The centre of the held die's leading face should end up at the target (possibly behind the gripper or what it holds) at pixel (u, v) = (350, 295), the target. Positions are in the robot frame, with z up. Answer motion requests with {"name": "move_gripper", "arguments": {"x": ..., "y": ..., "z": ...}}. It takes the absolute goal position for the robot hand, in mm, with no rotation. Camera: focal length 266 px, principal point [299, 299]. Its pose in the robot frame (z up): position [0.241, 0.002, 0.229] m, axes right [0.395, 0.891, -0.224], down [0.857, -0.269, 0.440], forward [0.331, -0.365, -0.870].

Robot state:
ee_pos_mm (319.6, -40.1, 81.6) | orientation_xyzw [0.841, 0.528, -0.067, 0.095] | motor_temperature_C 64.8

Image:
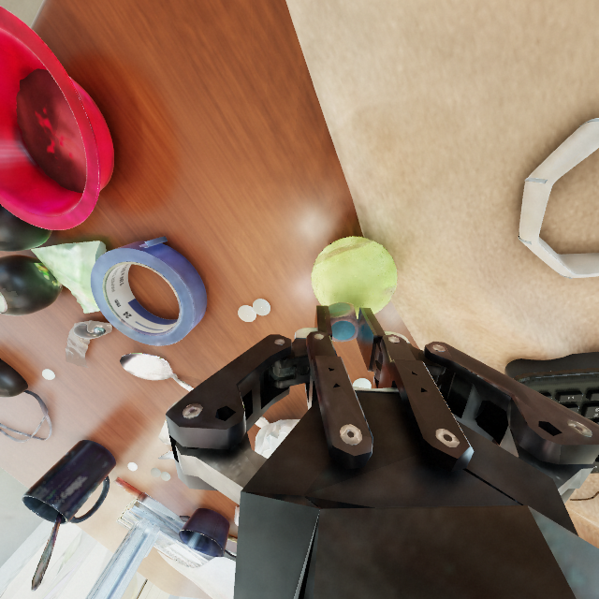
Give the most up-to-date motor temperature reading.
64.8 C
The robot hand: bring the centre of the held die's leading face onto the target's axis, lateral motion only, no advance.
{"name": "move_gripper", "arguments": {"x": 311.0, "y": -29.6, "z": 81.6}}
